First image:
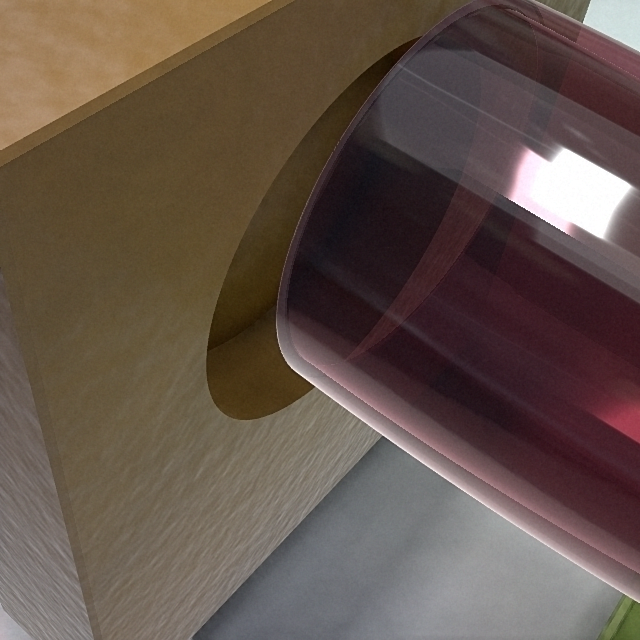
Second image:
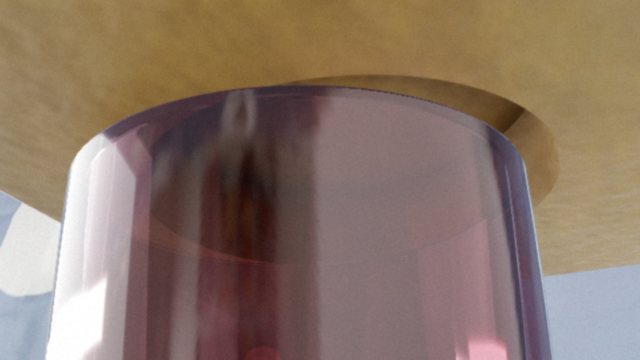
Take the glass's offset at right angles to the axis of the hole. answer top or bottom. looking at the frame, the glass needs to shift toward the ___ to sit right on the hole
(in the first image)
bottom

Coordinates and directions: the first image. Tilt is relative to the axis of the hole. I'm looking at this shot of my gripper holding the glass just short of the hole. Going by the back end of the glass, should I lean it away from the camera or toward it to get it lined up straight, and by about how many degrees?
Away from the camera, 3°

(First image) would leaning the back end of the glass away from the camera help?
yes

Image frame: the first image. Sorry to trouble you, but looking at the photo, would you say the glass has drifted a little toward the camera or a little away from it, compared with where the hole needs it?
away

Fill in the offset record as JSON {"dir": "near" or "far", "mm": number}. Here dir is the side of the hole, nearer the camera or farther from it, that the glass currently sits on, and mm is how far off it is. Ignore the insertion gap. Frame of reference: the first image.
{"dir": "far", "mm": 4}
